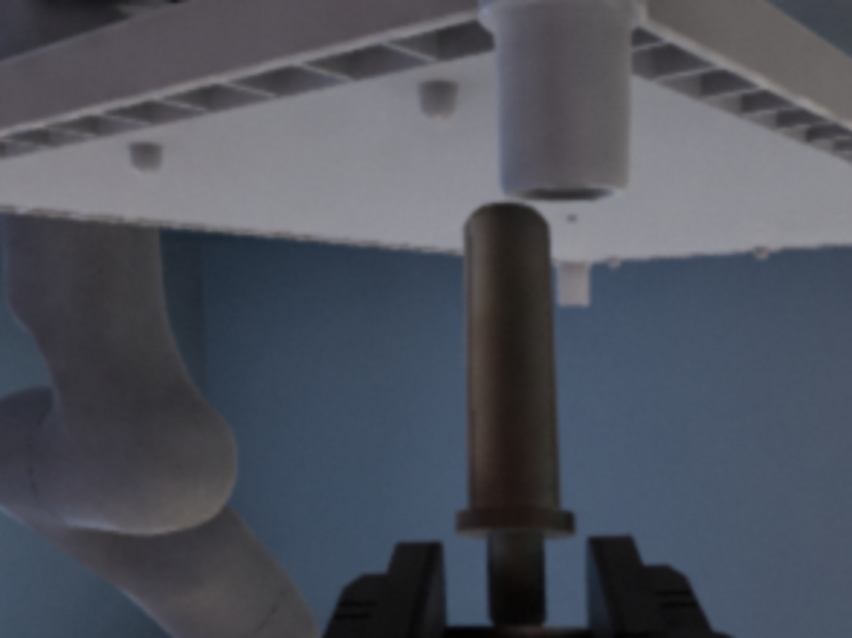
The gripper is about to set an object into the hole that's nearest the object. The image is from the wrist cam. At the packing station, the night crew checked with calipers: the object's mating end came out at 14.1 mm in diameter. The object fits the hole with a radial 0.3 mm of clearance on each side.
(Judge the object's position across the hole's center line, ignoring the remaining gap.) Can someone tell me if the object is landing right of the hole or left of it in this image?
It's landing left of it.

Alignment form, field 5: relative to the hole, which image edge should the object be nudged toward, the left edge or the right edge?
Right edge

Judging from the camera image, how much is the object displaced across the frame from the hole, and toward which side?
9.3 mm toward the left

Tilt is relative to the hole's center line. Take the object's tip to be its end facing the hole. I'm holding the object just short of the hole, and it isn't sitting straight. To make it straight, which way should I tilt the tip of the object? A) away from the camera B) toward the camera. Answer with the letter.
B

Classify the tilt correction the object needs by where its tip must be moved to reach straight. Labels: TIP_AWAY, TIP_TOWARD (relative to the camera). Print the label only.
TIP_TOWARD
